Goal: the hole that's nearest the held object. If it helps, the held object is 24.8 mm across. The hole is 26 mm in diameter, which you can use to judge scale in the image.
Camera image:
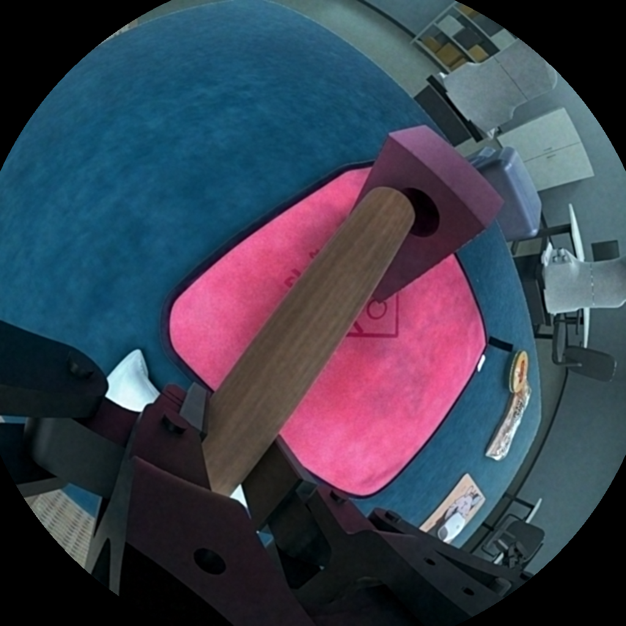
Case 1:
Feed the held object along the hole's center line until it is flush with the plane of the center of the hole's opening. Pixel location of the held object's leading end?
(399, 201)
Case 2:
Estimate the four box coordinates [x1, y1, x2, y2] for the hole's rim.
[393, 187, 439, 237]
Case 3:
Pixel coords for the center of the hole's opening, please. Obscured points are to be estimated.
(415, 213)
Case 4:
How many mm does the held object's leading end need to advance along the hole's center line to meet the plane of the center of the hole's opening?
7 mm
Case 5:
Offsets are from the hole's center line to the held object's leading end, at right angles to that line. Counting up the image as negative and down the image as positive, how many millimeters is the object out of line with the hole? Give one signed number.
-9 mm
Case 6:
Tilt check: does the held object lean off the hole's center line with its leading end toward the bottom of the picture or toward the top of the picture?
Up
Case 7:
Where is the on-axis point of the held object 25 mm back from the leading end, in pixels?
(367, 241)
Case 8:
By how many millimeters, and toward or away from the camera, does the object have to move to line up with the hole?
4 mm toward the camera.
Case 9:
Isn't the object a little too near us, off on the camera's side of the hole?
No
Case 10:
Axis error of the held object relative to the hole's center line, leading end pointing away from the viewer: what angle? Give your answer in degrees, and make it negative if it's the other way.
2
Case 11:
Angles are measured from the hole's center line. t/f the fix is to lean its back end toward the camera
false
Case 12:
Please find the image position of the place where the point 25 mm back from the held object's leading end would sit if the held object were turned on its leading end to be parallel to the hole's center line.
(356, 230)
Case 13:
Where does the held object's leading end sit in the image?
(391, 207)
